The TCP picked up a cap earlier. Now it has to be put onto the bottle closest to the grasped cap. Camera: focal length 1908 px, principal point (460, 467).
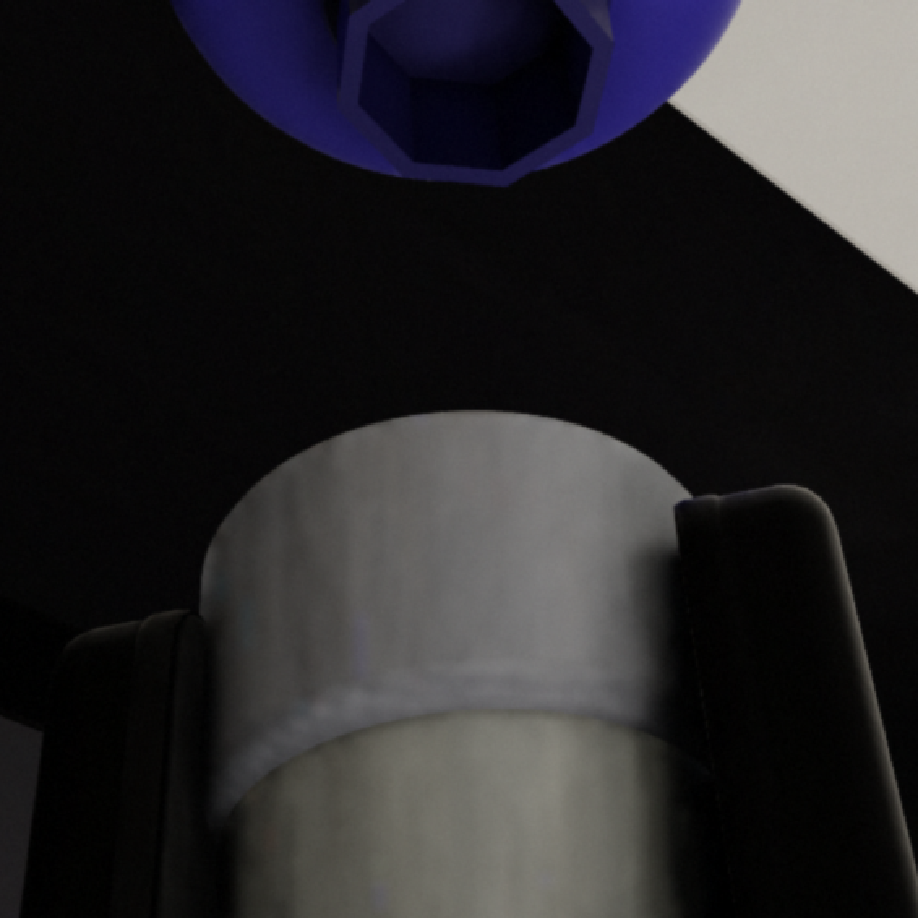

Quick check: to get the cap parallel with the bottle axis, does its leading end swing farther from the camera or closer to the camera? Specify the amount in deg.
3° farther

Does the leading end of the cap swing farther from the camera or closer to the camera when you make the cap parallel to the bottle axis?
farther

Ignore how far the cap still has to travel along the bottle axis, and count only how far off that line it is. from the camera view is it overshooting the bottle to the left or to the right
to the left

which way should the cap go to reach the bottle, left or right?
right

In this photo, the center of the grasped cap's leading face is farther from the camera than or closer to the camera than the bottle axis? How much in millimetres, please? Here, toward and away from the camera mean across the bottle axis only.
6.2 mm closer

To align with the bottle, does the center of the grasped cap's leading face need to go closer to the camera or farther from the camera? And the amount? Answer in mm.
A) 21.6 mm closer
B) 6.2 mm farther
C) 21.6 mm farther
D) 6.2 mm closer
B

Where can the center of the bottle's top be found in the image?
(473, 75)

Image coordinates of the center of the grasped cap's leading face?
(460, 580)

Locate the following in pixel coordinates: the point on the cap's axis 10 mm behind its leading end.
(471, 754)

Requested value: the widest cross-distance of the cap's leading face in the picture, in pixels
515

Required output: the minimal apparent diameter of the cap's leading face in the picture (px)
316

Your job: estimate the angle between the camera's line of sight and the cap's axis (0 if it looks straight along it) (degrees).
52

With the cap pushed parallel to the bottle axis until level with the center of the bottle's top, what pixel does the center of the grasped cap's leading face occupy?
(425, 1)

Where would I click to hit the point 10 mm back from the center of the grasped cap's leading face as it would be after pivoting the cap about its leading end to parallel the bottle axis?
(470, 748)
